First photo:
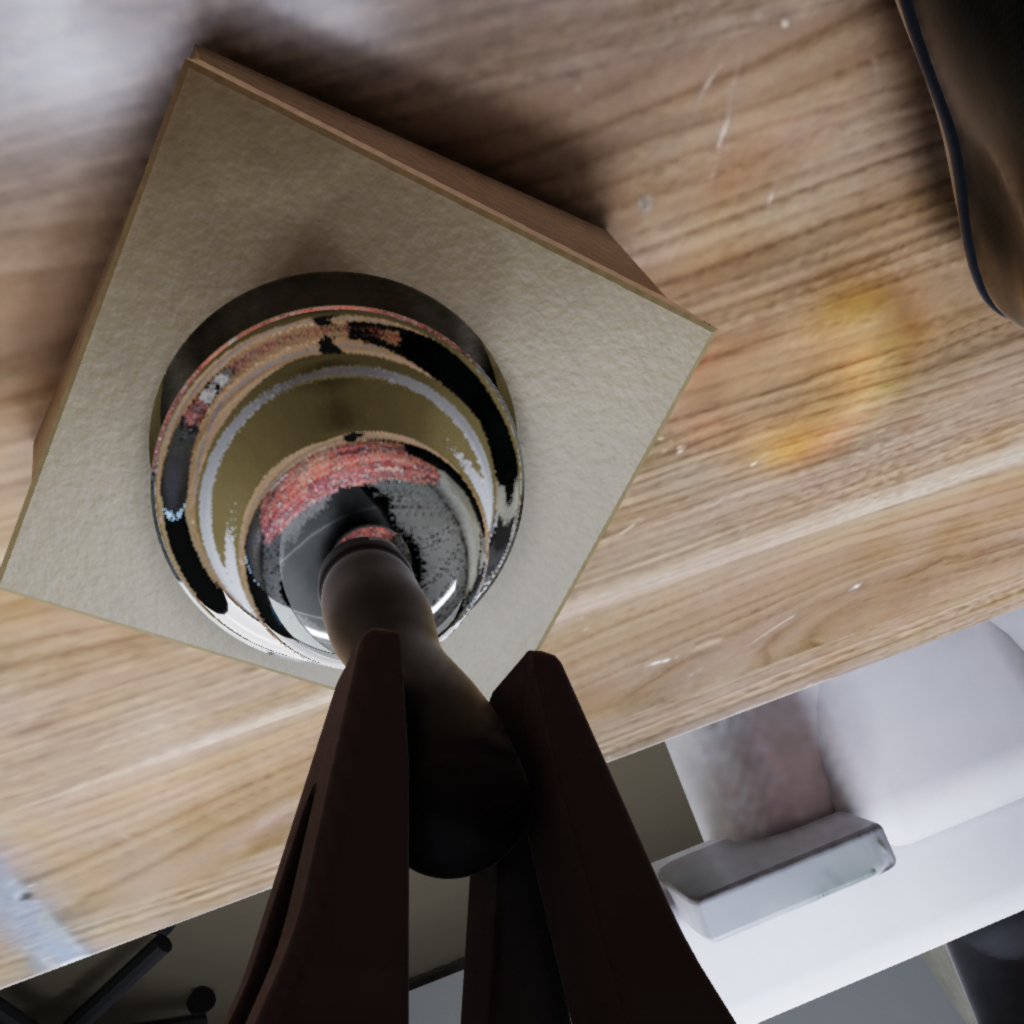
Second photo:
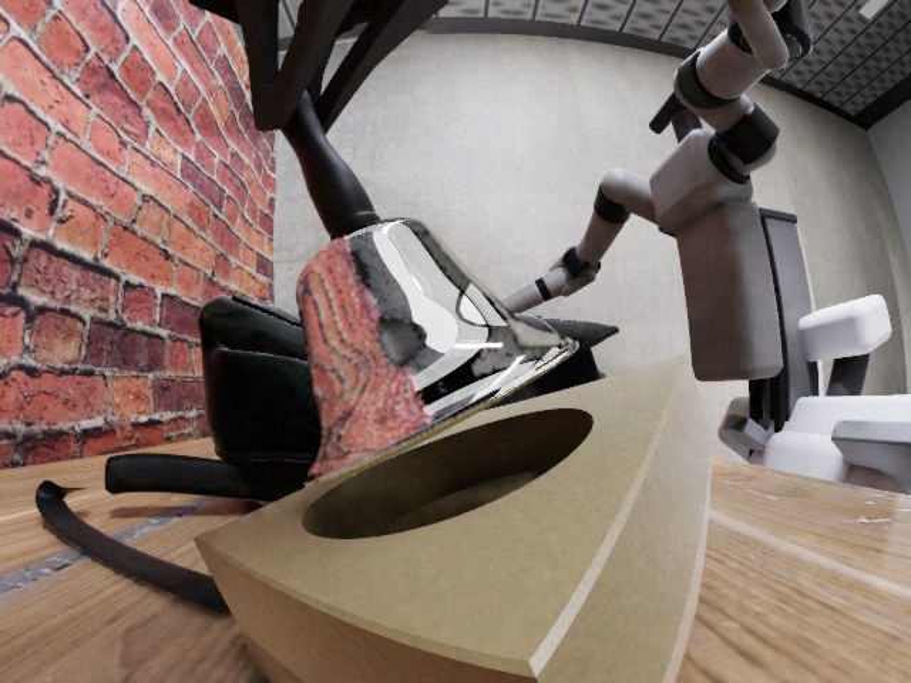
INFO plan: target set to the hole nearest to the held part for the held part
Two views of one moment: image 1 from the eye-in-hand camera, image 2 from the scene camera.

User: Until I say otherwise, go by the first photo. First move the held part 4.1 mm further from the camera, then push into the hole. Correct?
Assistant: Not yet. That move goes the wrong way. Swing the held part's back end 3 deg to the left and 8 deg further from the camera, pivoting on its leading end. Shift the held part 4.1 mm nearer to the camera. Then push it straight in.
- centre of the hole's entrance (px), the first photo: [340, 454]
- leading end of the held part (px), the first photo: [345, 491]
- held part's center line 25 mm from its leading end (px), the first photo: [356, 523]
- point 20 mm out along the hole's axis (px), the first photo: [345, 489]
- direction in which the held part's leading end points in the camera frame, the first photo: [-0.23, -0.26, 0.94]
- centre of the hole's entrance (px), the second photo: [444, 463]
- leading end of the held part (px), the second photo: [444, 420]
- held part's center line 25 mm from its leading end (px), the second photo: [399, 333]
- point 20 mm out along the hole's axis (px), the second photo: [417, 391]
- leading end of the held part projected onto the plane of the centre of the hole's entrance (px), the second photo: [459, 459]
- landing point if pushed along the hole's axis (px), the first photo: [342, 472]

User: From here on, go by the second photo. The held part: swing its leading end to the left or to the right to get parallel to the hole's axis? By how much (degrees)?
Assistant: left, 7 deg

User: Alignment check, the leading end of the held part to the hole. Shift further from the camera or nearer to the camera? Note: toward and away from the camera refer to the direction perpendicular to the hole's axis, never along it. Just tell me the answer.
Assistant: further

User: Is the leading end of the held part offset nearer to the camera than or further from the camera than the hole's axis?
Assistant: nearer
